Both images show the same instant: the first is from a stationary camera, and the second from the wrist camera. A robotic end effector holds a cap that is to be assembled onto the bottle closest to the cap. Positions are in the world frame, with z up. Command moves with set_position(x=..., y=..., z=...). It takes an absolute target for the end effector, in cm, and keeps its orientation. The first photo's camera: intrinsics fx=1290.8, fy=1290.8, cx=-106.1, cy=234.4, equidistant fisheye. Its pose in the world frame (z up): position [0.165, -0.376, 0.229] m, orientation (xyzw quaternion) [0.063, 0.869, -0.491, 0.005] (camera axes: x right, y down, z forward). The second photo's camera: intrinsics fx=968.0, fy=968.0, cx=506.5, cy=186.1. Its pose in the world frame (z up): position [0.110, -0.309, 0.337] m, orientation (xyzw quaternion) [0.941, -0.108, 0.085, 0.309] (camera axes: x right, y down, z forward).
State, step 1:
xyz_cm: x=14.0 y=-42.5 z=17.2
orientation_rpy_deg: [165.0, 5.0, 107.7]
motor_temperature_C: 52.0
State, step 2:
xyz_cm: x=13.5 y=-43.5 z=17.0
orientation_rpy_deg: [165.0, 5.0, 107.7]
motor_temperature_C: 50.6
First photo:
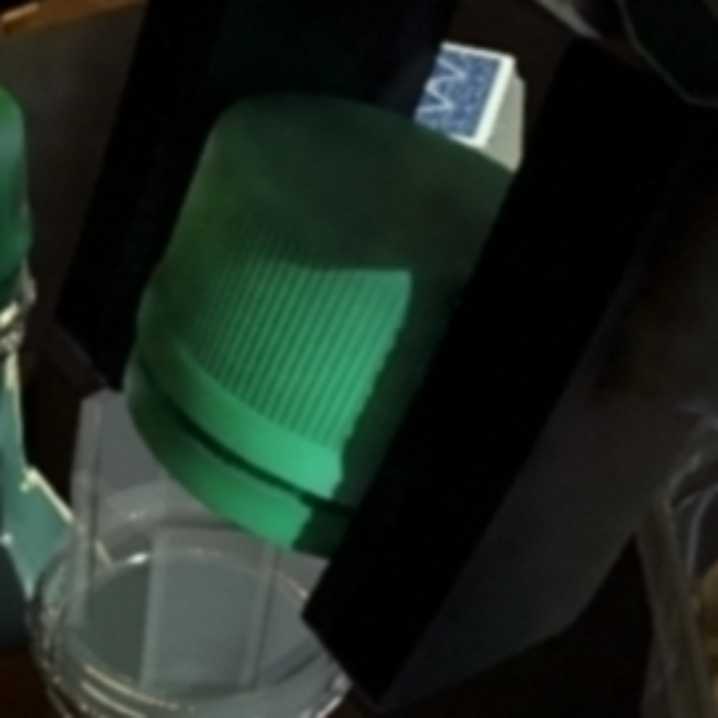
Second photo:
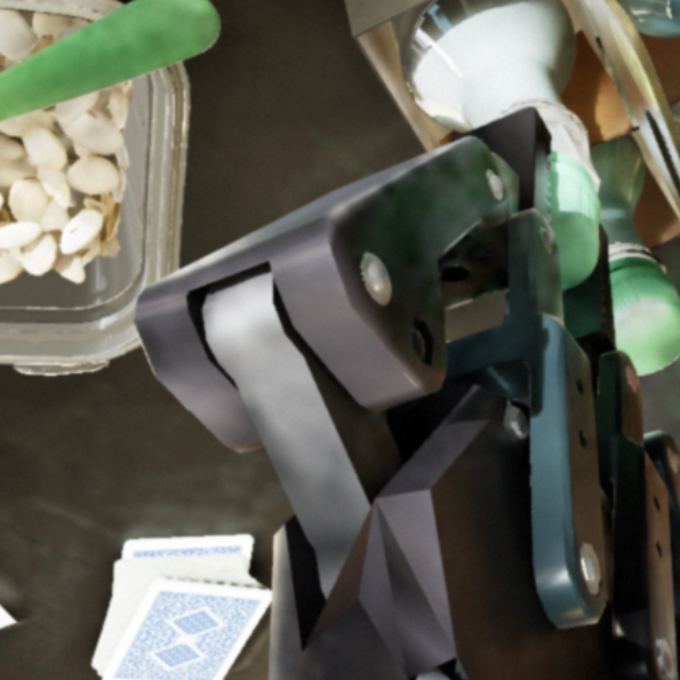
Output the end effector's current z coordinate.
17.0
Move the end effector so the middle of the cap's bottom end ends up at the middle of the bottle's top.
set_position(x=13.9, y=-43.9, z=16.7)
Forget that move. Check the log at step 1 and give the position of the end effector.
x=14.0 y=-42.5 z=17.2
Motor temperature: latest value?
50.6 C
